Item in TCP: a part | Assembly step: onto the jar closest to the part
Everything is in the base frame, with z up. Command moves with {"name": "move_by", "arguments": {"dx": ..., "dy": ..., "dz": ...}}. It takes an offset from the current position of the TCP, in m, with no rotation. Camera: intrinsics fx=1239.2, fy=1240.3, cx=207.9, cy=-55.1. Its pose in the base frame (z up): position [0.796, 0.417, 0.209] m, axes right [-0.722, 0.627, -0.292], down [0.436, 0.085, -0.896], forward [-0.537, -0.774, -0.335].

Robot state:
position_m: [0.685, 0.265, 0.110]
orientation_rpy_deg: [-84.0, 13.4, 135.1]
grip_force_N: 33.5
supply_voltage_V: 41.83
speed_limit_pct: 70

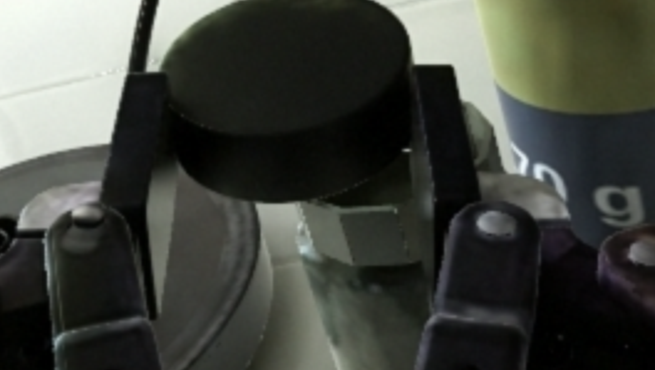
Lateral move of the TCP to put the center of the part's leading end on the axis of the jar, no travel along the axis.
{"name": "move_by", "arguments": {"dx": -0.014, "dy": 0.006, "dz": 0.000}}
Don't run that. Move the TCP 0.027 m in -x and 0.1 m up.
{"name": "move_by", "arguments": {"dx": -0.027, "dy": 0.000, "dz": 0.100}}
